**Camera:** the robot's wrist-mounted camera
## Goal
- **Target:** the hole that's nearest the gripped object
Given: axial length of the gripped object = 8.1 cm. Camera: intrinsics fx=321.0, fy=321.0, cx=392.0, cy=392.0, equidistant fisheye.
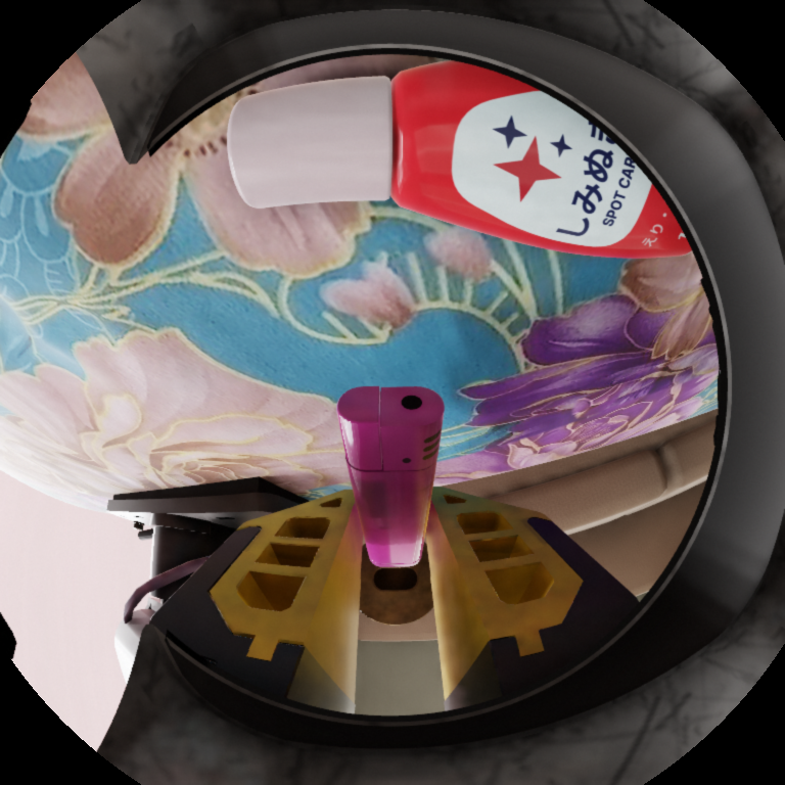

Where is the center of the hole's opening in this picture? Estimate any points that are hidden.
[395, 579]
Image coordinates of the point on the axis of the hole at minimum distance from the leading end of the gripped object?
[395, 580]
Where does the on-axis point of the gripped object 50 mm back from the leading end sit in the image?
[392, 489]
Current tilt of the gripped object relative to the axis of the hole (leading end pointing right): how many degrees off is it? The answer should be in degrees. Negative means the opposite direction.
1
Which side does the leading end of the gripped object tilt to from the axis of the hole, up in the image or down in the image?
down
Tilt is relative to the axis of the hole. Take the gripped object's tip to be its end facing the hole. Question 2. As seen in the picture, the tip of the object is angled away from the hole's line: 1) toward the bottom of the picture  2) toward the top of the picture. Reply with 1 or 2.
1
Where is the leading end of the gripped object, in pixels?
[395, 555]
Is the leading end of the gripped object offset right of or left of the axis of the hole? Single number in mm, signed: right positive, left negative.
0
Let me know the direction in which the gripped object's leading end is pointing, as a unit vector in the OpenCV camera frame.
[0.02, 0.75, 0.66]
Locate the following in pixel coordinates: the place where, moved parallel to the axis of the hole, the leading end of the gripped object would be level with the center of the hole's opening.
[395, 557]
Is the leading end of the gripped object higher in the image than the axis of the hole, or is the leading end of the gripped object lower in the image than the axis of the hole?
higher
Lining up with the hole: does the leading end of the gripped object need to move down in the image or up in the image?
down
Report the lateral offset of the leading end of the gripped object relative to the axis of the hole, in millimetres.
10 mm
